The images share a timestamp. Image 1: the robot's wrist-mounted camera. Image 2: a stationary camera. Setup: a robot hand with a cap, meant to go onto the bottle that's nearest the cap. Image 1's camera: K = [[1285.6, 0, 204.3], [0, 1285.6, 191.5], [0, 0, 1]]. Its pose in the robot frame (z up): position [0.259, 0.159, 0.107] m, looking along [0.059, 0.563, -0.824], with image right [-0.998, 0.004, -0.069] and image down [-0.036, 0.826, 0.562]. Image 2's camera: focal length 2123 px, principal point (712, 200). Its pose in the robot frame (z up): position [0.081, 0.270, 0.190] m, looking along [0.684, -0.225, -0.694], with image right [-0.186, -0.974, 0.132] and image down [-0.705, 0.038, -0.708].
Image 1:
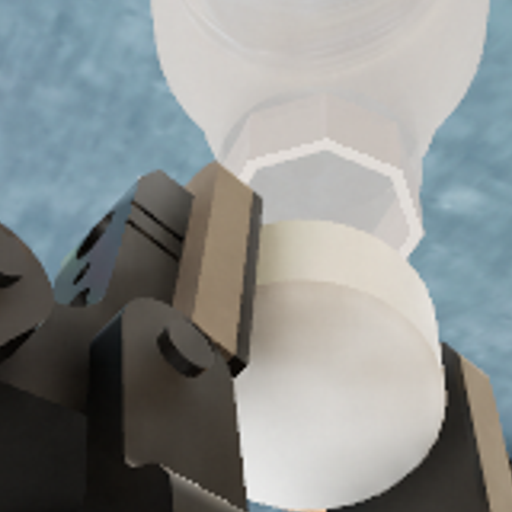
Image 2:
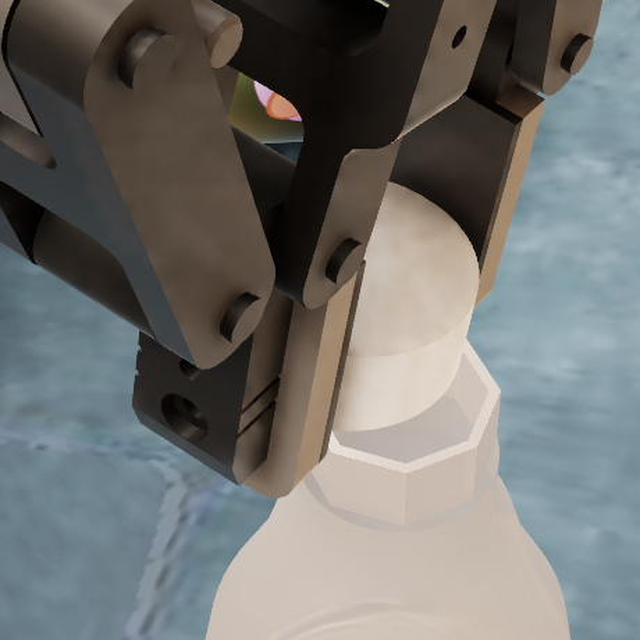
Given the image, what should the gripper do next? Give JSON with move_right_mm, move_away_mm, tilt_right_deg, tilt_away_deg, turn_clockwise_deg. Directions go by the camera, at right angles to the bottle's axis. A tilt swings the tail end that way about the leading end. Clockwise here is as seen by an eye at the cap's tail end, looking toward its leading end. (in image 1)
{"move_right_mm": 1.6, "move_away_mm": -7.8, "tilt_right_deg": 0, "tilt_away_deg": 7, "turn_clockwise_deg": 0}
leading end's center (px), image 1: (304, 333)
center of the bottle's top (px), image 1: (318, 227)
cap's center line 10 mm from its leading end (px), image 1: (303, 384)
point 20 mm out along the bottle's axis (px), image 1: (318, 336)
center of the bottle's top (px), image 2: (400, 394)
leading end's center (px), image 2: (337, 335)
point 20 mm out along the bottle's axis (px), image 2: (406, 286)
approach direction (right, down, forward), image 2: [-0.13, 0.71, 0.69]
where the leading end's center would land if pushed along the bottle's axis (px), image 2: (337, 390)
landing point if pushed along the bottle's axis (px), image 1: (305, 278)
